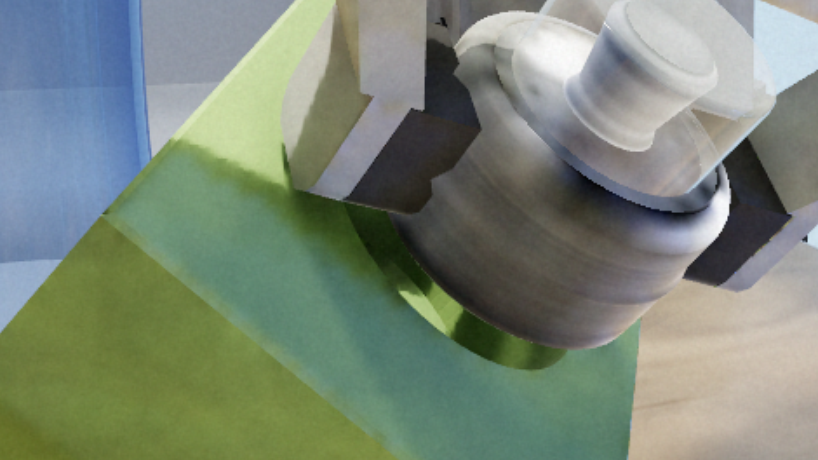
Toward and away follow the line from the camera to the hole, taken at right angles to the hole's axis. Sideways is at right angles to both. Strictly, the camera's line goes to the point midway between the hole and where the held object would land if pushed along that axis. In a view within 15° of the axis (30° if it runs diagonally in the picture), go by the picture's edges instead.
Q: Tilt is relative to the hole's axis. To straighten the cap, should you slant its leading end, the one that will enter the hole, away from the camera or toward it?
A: toward

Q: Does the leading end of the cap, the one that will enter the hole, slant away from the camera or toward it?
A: away

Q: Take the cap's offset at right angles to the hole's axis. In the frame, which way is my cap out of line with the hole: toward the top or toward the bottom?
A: bottom

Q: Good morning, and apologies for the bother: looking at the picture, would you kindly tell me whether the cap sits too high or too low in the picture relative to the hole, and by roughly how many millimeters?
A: Too low, by 3.8 mm

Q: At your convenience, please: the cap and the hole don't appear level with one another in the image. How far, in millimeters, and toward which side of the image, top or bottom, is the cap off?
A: Toward the bottom, 3.8 mm

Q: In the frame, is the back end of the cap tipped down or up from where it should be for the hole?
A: up

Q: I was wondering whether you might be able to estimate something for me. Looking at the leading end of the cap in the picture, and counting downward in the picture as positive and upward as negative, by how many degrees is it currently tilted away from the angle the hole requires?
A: +8.1°

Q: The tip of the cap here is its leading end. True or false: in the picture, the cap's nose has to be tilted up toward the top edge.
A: True
